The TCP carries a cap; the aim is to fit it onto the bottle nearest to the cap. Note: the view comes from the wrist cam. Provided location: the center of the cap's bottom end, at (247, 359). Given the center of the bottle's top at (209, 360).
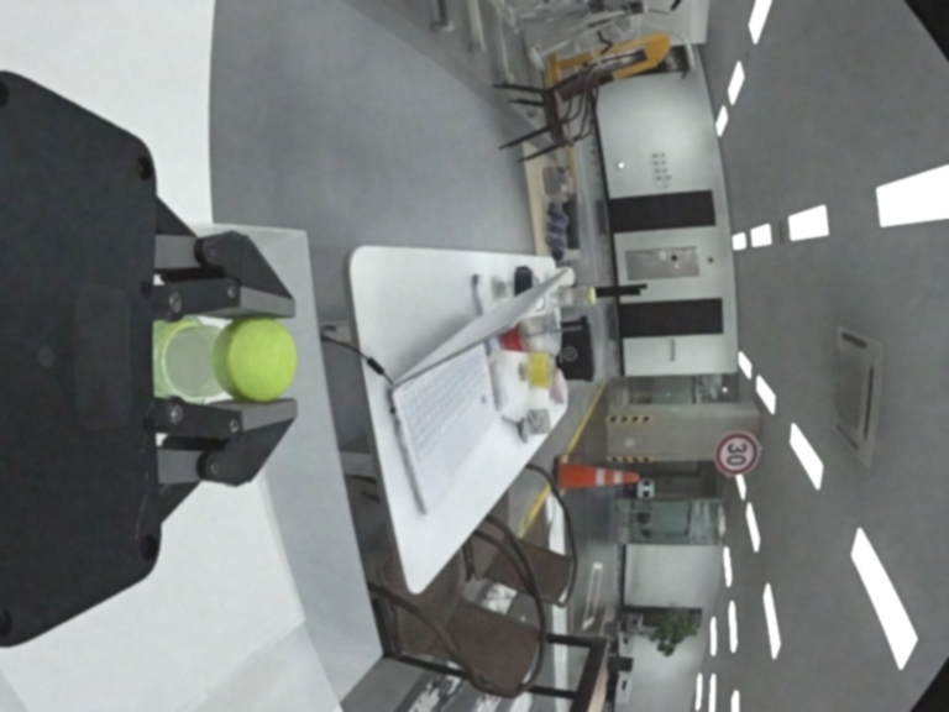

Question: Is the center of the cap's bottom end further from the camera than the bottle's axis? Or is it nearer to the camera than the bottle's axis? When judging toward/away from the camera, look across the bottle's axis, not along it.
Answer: Further

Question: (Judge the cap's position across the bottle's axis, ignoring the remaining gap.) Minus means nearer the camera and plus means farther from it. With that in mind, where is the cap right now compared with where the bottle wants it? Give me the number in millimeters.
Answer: +11.9 mm

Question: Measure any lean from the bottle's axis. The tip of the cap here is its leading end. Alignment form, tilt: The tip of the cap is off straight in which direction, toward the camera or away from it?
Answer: The tip is off straight by 9° away from the camera.

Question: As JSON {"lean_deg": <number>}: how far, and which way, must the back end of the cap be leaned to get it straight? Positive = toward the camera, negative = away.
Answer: {"lean_deg": -9}

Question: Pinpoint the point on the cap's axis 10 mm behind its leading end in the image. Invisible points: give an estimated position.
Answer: (261, 359)

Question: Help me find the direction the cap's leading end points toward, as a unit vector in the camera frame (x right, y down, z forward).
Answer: [-0.84, 0.02, 0.54]

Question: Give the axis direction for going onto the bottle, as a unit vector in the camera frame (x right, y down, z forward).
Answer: [-0.92, 0.04, 0.40]

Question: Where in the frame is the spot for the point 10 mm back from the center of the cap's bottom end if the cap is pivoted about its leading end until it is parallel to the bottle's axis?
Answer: (265, 358)

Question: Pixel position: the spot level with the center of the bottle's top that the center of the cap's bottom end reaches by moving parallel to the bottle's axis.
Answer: (235, 360)
